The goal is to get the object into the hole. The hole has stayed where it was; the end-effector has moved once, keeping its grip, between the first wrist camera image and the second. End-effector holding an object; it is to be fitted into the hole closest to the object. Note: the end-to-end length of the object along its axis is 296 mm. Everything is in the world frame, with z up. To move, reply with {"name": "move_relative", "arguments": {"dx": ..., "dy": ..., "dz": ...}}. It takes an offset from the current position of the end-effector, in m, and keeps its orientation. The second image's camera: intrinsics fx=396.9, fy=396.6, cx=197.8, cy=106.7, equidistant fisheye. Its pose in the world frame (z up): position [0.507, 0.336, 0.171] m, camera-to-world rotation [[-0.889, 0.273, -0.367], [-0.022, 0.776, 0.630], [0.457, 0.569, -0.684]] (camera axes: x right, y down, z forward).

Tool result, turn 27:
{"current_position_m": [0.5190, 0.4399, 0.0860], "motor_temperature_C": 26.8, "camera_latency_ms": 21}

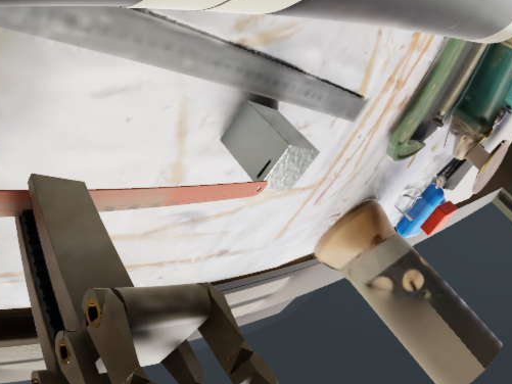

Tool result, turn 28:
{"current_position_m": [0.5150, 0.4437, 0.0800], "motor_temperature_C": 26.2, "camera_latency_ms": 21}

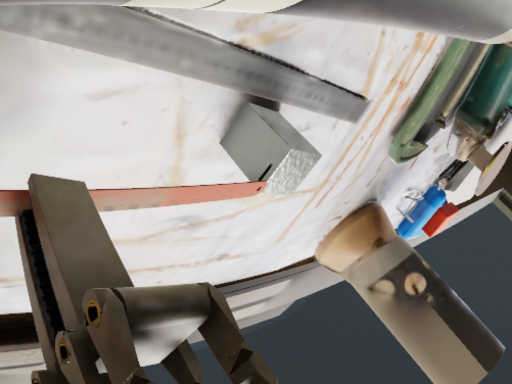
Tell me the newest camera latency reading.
21 ms

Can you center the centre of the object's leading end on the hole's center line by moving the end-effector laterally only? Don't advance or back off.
{"name": "move_relative", "arguments": {"dx": -0.0035, "dy": -0.0053, "dz": -0.0066}}

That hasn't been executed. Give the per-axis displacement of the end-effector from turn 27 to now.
[-0.0040, 0.0038, -0.0060]
